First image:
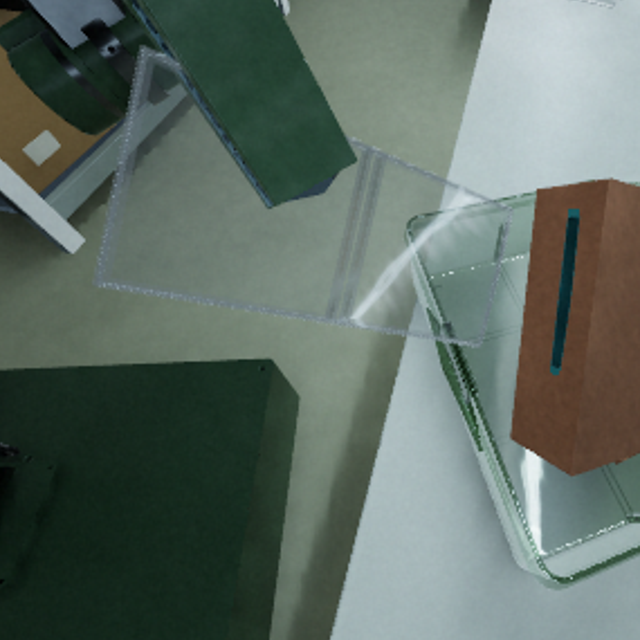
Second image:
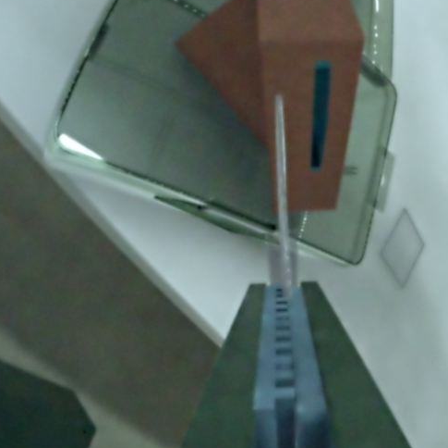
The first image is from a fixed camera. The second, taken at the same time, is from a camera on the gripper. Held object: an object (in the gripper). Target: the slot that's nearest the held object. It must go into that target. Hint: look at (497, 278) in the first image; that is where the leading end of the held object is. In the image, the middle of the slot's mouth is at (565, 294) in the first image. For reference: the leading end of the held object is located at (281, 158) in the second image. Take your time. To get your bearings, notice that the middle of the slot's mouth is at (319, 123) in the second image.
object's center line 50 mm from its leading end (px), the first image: (369, 240)
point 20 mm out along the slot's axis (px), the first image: (524, 293)
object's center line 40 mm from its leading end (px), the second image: (289, 255)
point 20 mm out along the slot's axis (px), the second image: (325, 165)
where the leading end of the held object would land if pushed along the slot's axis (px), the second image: (279, 118)
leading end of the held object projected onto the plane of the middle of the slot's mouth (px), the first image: (535, 280)

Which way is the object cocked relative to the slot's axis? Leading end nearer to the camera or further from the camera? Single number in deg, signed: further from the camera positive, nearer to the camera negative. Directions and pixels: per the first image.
1

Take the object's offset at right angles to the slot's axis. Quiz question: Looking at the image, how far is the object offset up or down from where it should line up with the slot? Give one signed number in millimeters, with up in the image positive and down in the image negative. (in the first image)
+4.5 mm

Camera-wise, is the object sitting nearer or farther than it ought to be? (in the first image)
farther

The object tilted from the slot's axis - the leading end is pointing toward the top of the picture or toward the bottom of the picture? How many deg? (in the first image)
down, 10 deg

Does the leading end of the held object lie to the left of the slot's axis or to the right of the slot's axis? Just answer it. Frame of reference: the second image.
left
